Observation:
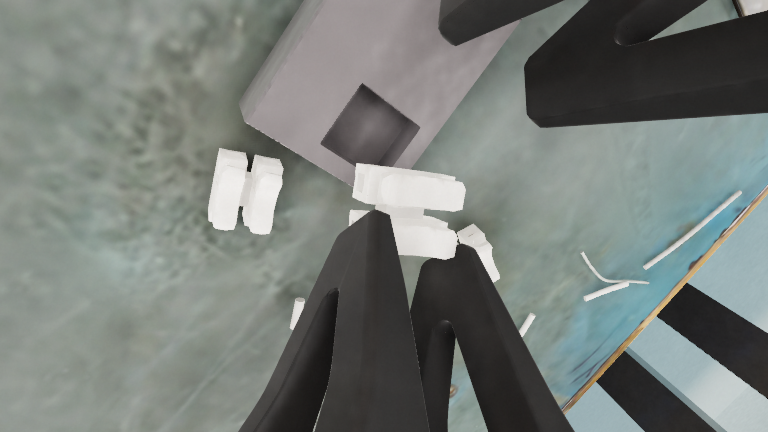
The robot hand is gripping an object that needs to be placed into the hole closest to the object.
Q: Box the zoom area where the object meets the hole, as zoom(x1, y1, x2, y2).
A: zoom(250, 0, 550, 300)
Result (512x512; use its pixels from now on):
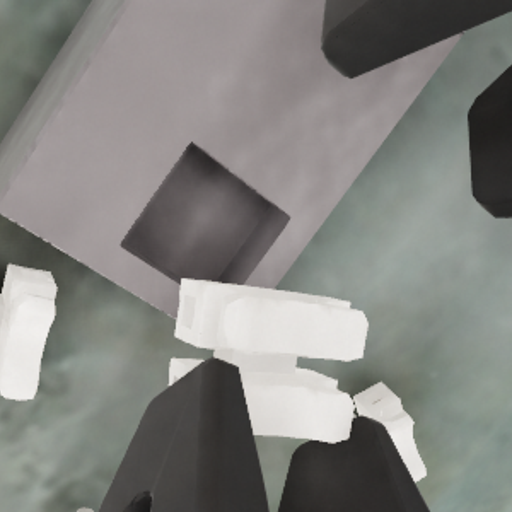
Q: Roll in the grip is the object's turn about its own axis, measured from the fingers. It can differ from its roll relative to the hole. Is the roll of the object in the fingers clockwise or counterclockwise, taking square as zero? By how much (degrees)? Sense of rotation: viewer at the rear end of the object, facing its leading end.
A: Counterclockwise, 15°
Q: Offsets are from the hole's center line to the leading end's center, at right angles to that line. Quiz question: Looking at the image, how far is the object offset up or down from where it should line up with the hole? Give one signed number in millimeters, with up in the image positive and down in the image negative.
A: -7.4 mm
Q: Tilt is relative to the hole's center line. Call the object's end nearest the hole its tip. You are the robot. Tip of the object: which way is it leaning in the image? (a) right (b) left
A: b
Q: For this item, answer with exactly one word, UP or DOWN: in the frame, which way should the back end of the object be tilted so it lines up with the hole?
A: DOWN
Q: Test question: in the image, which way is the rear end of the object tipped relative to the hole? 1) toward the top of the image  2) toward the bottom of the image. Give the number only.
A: 1
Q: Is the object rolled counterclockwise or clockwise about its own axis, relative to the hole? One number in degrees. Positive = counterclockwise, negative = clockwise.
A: 24
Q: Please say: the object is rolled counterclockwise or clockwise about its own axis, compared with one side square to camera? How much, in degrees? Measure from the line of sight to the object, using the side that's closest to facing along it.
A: Counterclockwise, 15°
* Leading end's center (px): [242, 353]
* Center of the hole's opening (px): [208, 231]
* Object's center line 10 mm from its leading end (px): [278, 367]
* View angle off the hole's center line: 25°
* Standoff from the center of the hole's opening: 27.1 mm
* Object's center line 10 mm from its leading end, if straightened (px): [272, 389]
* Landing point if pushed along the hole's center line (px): [180, 280]
